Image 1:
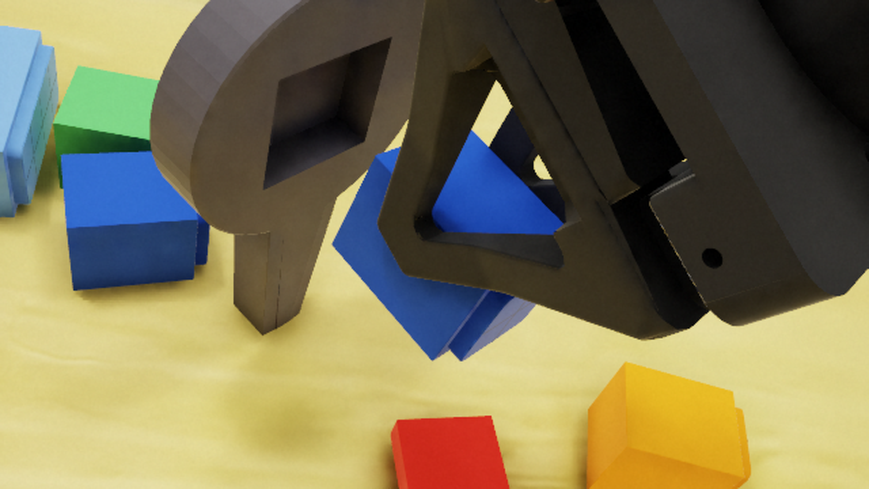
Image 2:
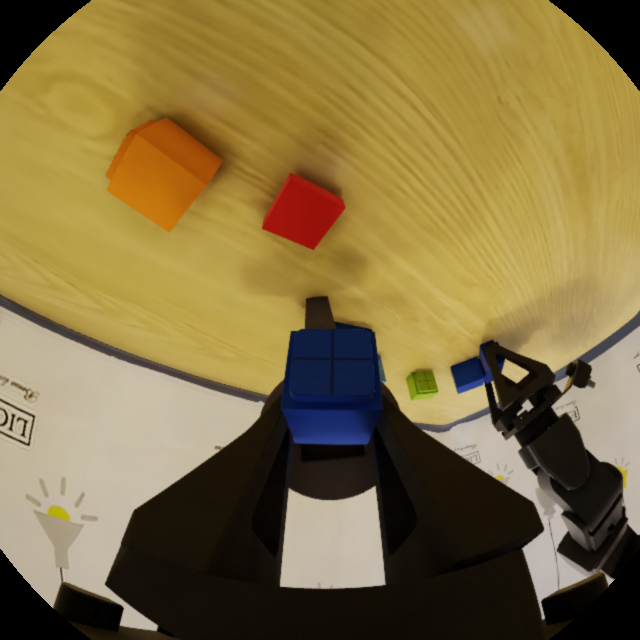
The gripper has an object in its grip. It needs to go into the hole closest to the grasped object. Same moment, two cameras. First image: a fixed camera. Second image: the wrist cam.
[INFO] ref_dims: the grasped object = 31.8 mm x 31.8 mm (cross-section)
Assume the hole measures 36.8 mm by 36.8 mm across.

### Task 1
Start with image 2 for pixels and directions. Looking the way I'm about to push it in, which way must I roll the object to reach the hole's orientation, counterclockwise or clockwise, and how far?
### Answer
Counterclockwise, 6.9°.
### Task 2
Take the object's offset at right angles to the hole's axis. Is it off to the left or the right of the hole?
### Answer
right
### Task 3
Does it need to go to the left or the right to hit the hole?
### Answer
left
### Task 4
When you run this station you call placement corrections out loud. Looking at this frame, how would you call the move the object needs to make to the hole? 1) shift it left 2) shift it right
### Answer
1
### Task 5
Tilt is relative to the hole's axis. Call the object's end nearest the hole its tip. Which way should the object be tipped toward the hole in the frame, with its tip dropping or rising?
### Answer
rising
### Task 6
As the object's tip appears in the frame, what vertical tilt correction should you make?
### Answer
Tip tilted up
